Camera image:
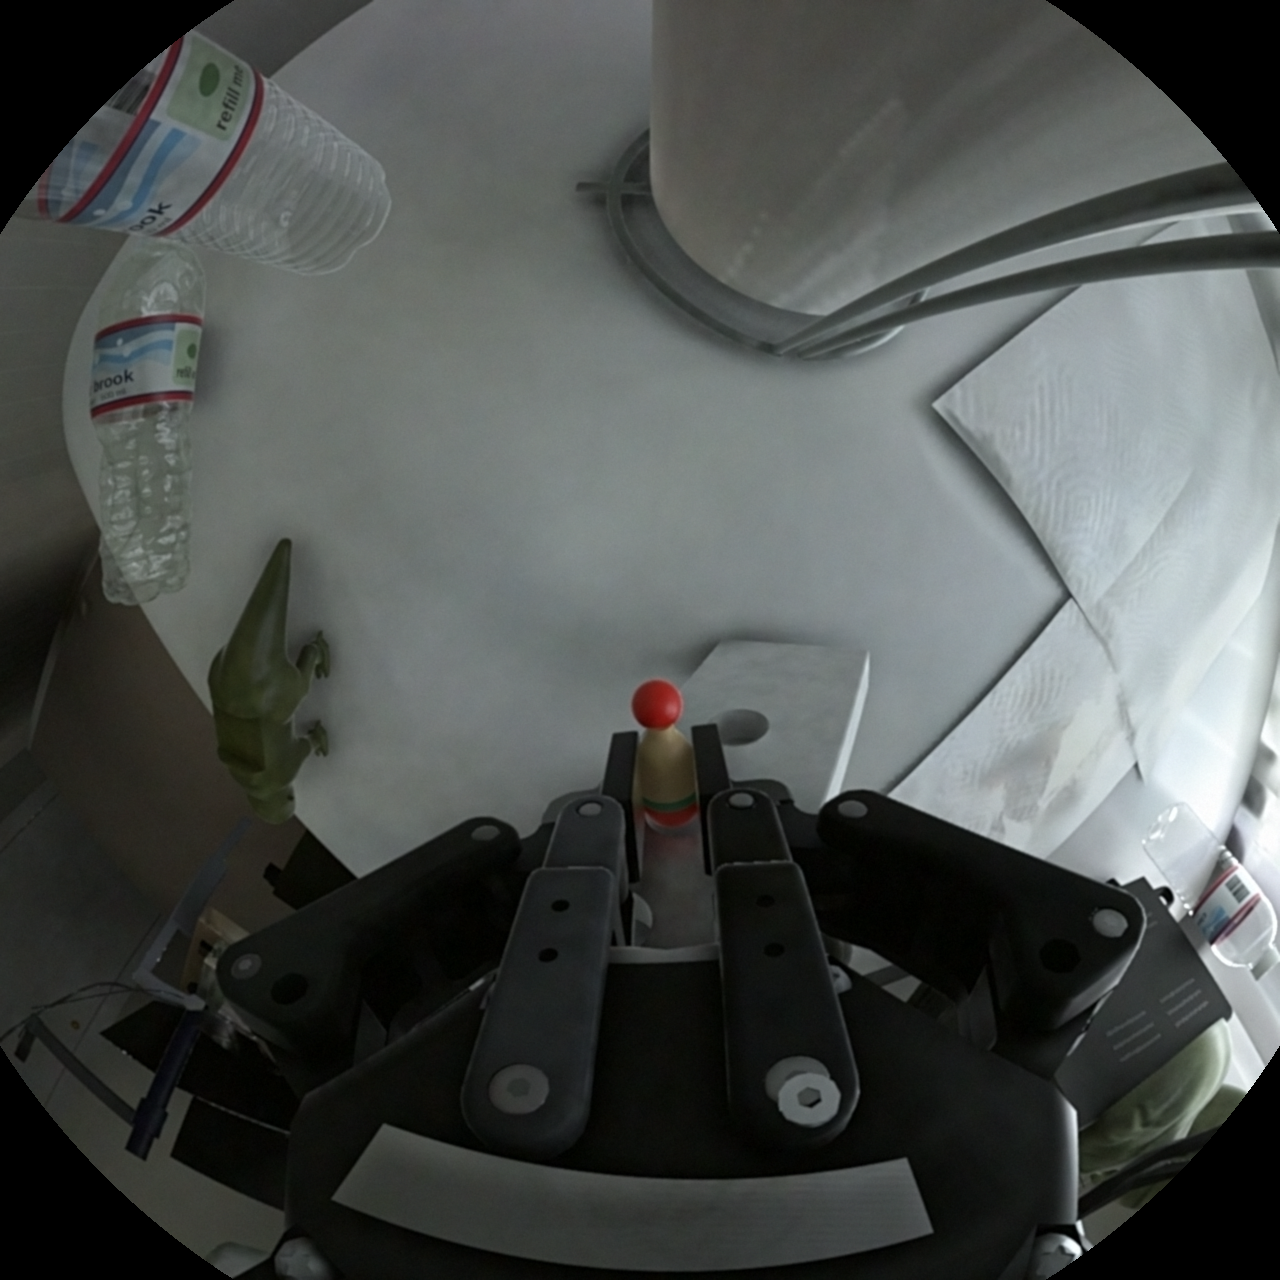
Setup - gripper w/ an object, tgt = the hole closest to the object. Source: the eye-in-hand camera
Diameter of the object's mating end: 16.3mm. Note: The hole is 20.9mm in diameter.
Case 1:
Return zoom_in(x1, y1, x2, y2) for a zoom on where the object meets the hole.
zoom_in(560, 650, 820, 910)
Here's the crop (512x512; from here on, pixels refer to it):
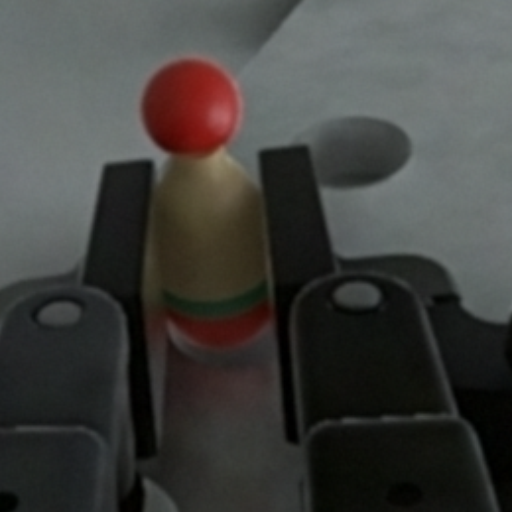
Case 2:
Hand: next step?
Move the object 3 mm to the right. Then push it straight in.
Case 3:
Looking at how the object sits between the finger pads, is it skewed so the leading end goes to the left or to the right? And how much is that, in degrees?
Right, 2°
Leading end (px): [224, 320]
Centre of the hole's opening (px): [244, 312]
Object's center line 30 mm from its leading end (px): [194, 137]
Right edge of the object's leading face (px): [272, 312]
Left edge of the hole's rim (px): [167, 325]
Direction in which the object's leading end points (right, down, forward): [0.15, 0.90, 0.41]
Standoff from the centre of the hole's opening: 1 mm
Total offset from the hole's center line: 3 mm
